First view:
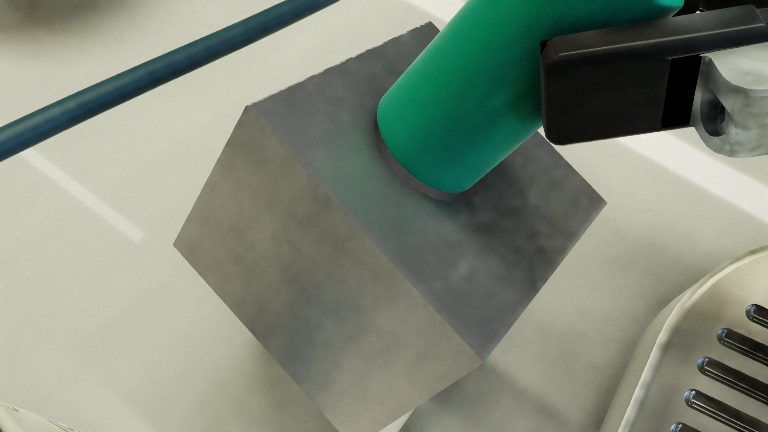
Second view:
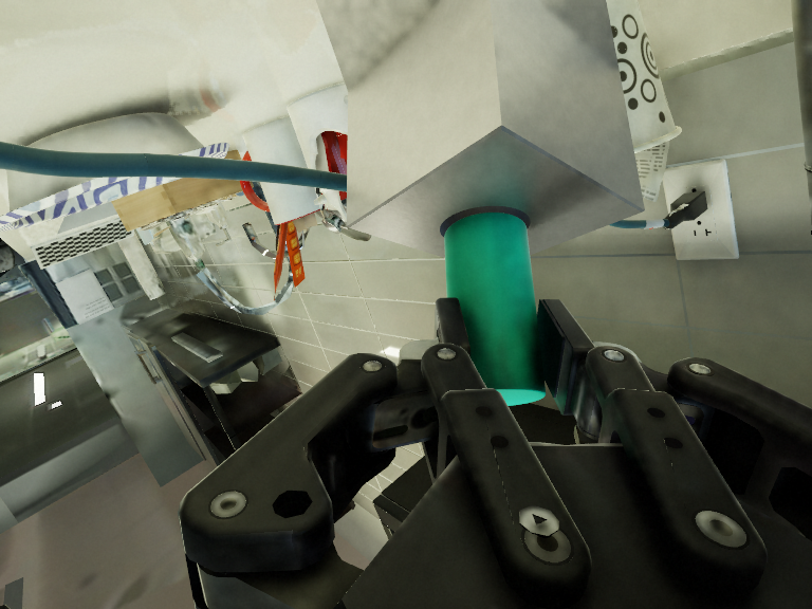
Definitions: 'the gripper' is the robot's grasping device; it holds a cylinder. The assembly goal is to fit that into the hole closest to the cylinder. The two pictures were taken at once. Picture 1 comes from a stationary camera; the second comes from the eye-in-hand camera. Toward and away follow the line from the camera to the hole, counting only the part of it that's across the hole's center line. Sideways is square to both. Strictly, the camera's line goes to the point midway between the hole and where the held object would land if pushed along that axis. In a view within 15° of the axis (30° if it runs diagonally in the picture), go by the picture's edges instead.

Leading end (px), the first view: (427, 140)
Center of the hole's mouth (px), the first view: (433, 145)
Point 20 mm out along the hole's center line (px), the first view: (480, 91)
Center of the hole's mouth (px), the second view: (484, 227)
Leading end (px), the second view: (484, 233)
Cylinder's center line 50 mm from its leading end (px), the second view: (496, 365)
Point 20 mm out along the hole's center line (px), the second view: (488, 278)
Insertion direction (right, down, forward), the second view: [-0.02, -0.96, 0.29]
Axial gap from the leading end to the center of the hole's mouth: 1.3 mm
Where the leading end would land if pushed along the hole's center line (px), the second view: (484, 230)
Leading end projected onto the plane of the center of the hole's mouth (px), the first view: (425, 144)
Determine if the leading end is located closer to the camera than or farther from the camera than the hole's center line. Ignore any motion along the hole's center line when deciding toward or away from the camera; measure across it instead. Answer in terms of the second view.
Farther
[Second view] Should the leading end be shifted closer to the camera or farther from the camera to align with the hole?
Closer
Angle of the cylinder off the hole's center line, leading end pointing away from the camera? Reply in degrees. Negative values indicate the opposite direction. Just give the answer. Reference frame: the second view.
5
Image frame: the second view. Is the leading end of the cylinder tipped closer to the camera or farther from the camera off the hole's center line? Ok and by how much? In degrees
Farther, 5°
